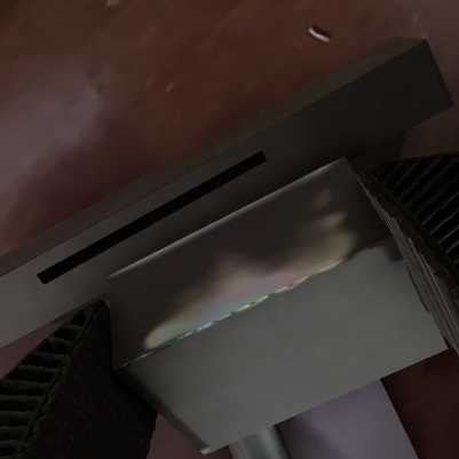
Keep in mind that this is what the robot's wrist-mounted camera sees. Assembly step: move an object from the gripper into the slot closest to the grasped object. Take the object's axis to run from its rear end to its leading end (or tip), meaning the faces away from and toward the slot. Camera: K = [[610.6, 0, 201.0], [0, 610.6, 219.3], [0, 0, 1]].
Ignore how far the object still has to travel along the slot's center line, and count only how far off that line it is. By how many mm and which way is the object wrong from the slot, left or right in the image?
16.0 mm right

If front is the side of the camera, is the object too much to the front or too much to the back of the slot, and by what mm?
Too much to the front, 2.3 mm.

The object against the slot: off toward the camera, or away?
toward the camera

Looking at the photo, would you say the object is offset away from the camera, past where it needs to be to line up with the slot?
No

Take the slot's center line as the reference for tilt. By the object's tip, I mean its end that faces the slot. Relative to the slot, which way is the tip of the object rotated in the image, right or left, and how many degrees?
Left, 8 degrees

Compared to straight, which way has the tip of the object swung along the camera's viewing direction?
Toward the camera
